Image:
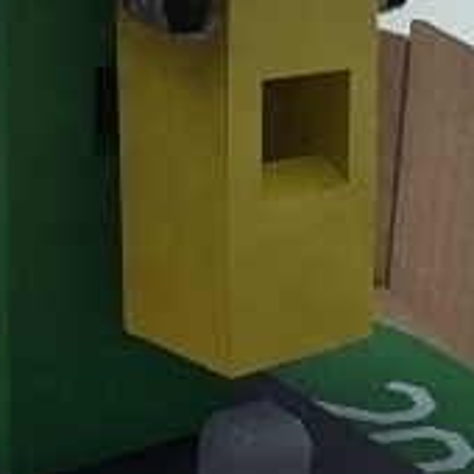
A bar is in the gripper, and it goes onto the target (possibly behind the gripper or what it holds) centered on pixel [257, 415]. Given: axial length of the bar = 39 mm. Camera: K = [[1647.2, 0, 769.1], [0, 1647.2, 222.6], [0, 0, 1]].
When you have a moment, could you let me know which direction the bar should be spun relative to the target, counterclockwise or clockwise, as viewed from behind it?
Clockwise

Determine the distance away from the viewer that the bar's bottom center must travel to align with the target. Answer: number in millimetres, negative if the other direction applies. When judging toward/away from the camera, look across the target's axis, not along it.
-3.1

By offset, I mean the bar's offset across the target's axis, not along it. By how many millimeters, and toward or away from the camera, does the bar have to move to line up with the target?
3.1 mm toward the camera.

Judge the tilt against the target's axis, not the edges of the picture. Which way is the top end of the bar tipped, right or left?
It's tipped left.

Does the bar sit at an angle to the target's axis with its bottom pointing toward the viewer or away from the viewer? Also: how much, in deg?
4 degrees toward
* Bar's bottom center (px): (250, 335)
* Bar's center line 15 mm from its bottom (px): (249, 156)
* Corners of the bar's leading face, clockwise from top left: (122, 331), (267, 295), (374, 338), (229, 381)
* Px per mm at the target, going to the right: 12.9
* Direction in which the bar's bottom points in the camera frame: [-0.08, 0.96, 0.28]
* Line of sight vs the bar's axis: 69 degrees
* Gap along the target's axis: 5.7 mm
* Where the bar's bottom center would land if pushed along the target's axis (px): (247, 398)
